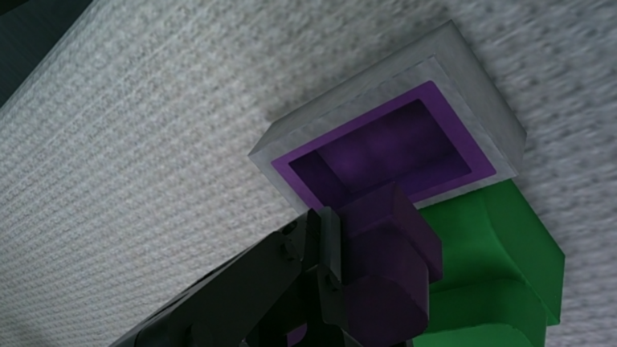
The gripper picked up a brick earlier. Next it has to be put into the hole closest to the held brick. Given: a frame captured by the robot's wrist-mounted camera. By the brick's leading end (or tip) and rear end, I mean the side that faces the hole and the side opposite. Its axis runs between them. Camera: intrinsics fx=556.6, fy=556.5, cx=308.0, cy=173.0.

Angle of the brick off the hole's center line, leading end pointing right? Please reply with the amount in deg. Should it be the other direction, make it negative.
-10
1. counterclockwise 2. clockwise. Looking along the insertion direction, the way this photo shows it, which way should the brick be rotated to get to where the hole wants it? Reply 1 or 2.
1
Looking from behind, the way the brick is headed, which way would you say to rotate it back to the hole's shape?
Counterclockwise.
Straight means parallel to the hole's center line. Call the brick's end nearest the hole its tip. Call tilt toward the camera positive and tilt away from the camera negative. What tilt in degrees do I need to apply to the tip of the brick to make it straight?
+10°
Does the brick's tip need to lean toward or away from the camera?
It needs to lean toward the camera.
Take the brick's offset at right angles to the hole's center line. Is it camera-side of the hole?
No.
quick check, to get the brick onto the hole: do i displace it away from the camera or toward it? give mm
toward the camera, 15 mm
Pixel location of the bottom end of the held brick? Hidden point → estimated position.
[345, 247]
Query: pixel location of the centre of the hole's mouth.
[373, 167]
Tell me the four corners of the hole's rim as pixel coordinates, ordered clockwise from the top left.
[287, 163], [419, 97], [473, 172], [337, 221]
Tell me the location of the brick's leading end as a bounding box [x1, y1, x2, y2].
[255, 180, 443, 302]
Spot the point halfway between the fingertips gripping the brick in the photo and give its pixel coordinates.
[342, 272]
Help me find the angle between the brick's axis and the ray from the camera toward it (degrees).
42°
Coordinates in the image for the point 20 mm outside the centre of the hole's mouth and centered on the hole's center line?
[356, 200]
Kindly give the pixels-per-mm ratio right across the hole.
2.6
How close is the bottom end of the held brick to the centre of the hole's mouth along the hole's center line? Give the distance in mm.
29 mm
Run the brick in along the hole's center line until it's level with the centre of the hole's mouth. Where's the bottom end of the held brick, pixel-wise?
[368, 197]
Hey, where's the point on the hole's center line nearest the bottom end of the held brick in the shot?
[348, 217]
